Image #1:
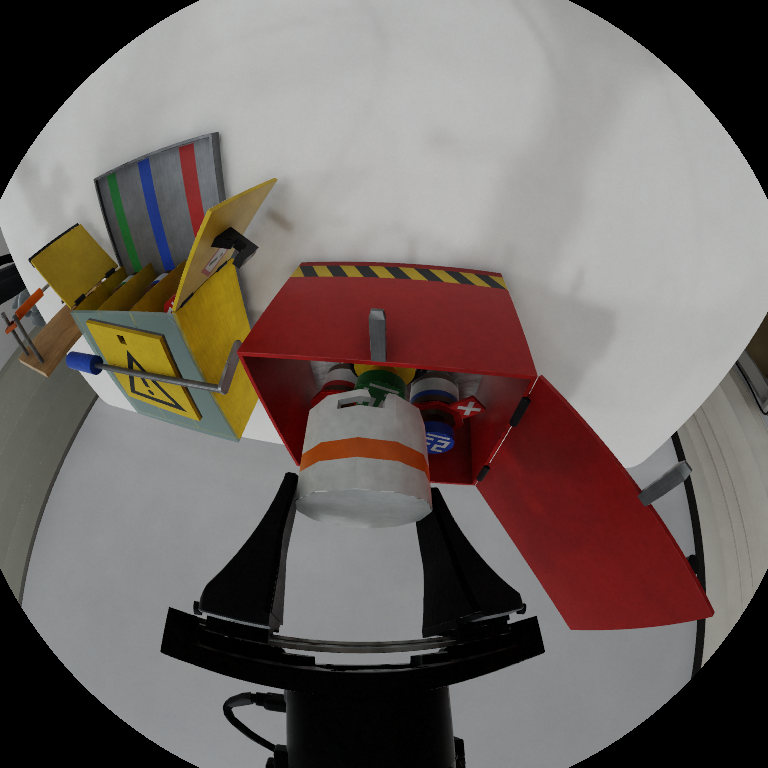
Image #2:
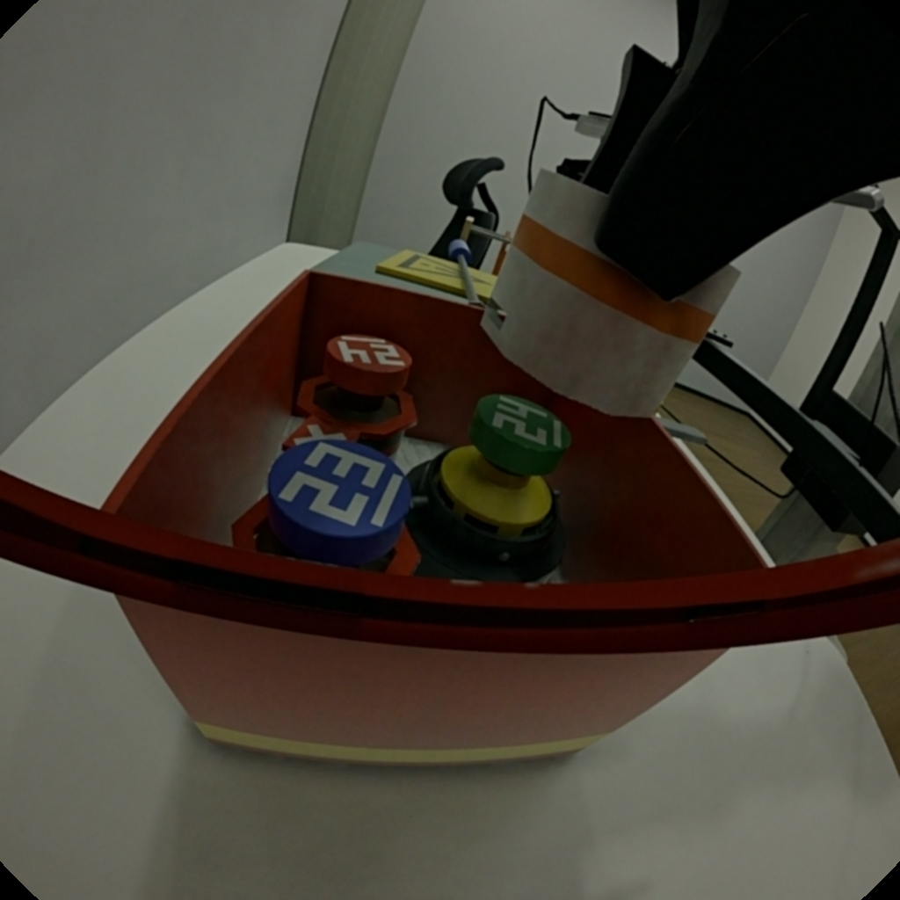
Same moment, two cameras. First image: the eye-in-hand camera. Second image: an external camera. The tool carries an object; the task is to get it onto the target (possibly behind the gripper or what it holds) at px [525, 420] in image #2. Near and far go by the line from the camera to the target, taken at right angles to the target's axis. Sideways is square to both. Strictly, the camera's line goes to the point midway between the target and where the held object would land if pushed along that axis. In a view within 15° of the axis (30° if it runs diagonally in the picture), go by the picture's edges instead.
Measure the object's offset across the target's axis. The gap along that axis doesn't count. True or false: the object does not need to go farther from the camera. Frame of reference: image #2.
True

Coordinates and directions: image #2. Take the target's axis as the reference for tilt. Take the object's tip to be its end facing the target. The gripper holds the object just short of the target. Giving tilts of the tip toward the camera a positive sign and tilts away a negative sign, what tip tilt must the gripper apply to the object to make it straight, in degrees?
+7.0°

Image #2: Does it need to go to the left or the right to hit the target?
left

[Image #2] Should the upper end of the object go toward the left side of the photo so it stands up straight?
Yes

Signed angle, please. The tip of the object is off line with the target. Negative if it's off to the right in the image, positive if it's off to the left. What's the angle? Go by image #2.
3.4°

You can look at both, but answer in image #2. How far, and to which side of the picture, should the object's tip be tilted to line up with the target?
3.4° to the right
